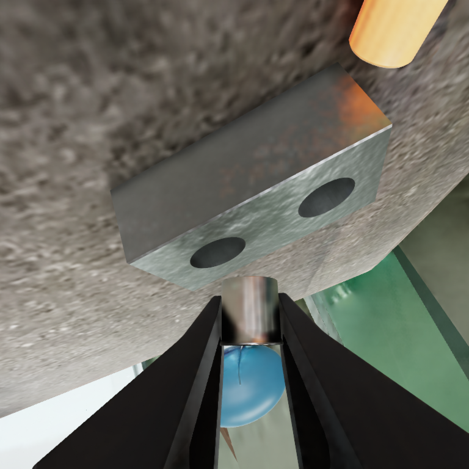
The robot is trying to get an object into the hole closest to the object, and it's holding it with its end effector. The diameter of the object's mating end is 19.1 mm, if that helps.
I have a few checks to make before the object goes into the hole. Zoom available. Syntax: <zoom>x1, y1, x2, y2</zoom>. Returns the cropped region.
<zoom>150, 200, 340, 390</zoom>
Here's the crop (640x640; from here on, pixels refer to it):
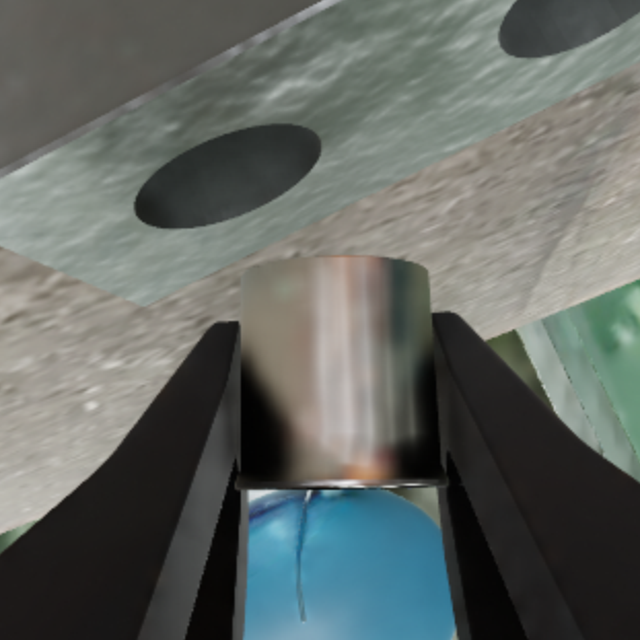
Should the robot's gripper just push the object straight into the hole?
Not yet. Swing the object's rear end 21 degrees right and 5 degrees towards the camera, pivoting on its leading end. Shift the object 6.3 mm left and 1.4 mm towards the camera. Then push it straight in.
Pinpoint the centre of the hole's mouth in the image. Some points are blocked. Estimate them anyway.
(229, 179)
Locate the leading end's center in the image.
(334, 275)
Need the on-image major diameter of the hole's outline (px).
198 px
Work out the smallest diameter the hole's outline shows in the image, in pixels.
82 px
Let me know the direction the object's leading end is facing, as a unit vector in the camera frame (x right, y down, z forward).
[-0.02, -0.94, 0.35]
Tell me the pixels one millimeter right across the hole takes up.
9.4
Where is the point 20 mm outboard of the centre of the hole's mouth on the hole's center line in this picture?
(297, 353)
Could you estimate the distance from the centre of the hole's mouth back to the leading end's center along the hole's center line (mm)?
13.7 mm
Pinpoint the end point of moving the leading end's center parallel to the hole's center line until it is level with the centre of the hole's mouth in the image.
(286, 162)
